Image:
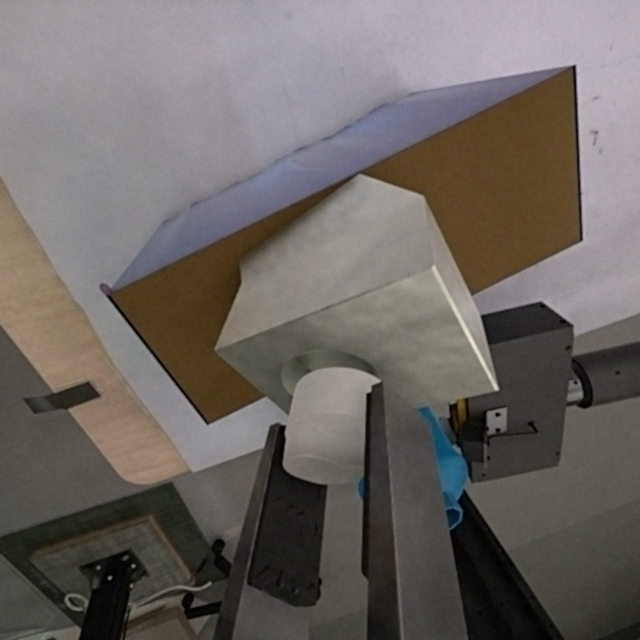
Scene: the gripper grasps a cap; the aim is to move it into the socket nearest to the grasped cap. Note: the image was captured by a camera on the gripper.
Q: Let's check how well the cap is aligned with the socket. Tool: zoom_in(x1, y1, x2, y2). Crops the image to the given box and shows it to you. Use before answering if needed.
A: zoom_in(160, 270, 420, 530)
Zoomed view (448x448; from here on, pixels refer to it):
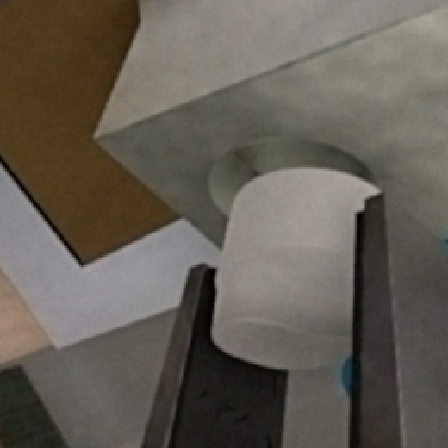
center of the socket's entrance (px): [294, 194]
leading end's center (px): [314, 220]
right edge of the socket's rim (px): [381, 204]
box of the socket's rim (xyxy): [209, 137, 381, 242]
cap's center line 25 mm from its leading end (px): [302, 349]
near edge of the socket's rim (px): [299, 137]
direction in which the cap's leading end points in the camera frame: [0.12, -0.69, 0.71]
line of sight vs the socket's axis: 54°
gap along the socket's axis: 7.6 mm
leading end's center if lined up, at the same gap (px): [290, 226]
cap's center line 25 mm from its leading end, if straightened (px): [302, 349]
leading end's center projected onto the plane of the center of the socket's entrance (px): [317, 188]
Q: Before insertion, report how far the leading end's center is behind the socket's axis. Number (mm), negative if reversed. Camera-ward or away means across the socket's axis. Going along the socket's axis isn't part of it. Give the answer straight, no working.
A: -2.8
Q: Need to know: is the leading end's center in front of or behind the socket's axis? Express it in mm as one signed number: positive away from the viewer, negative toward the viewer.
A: -2.8
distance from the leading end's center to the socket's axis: 5.3 mm
